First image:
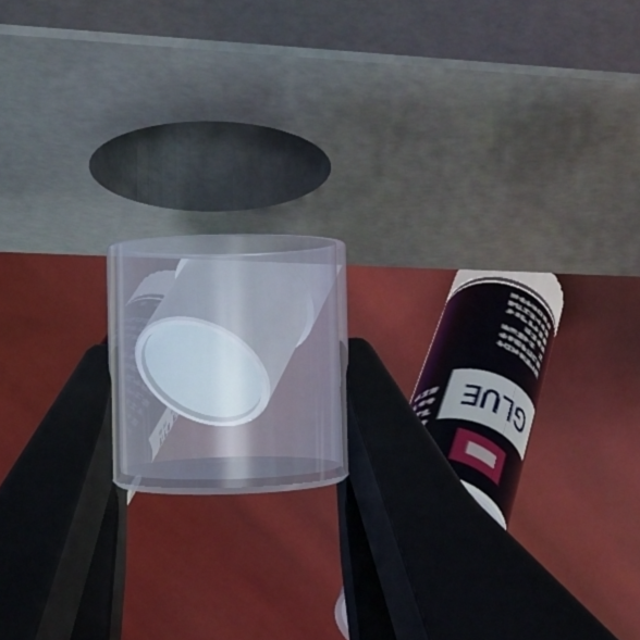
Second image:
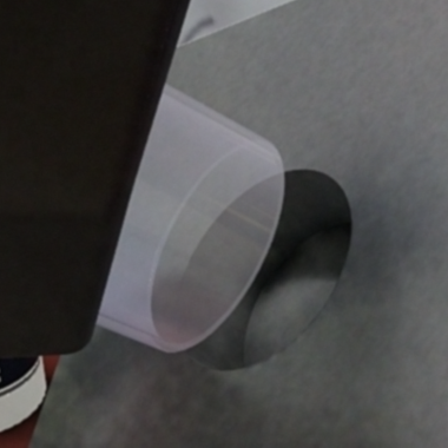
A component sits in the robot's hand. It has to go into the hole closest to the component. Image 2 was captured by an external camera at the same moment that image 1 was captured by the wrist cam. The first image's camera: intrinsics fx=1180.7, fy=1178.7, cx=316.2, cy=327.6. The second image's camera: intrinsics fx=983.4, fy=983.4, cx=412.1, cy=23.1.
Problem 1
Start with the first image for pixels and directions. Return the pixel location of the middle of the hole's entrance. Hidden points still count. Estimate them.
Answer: [211, 170]

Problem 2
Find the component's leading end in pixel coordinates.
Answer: [227, 245]

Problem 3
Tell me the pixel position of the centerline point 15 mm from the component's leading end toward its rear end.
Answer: [229, 387]

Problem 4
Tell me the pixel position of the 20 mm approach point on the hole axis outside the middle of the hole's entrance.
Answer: [211, 352]

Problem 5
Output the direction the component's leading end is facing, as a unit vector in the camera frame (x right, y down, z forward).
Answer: [-0.02, -1.00, 0.01]

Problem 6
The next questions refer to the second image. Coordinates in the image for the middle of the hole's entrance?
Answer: [261, 263]

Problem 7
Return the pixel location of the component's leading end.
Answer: [213, 240]

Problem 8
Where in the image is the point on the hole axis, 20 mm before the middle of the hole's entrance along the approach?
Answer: [143, 174]

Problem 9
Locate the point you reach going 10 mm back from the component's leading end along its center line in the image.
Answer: [136, 204]

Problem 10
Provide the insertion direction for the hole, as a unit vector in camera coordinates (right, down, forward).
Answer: [0.53, 0.61, 0.58]

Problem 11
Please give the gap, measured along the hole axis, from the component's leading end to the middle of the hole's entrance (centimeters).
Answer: 0.84 cm

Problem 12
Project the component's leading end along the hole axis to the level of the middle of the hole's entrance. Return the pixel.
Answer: [260, 275]

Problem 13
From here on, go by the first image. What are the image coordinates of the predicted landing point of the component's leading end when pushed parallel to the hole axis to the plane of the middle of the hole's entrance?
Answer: [226, 170]

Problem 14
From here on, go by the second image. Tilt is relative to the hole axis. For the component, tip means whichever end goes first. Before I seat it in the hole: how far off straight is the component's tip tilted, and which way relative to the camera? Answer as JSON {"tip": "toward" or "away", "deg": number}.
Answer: {"tip": "toward", "deg": 9.0}

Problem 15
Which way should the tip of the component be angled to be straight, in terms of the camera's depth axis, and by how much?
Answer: Away from the camera, 9.0°

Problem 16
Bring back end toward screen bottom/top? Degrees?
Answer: Toward screen top, 9.8°

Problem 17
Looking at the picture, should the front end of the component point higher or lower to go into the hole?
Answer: lower

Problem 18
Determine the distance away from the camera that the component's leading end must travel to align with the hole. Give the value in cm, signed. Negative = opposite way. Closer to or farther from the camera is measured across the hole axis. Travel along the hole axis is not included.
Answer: 0.12
